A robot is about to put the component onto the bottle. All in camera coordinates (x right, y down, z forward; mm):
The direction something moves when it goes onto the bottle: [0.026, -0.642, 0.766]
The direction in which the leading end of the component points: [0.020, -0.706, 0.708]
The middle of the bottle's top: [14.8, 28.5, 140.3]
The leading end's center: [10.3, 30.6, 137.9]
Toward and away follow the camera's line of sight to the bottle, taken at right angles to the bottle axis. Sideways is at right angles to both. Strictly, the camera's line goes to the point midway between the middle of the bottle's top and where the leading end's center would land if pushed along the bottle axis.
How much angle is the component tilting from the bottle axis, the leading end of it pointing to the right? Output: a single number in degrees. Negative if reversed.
0

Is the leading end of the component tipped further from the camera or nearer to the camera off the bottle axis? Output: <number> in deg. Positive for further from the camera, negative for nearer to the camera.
-5

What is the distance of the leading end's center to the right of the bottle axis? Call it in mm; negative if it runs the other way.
-4.3
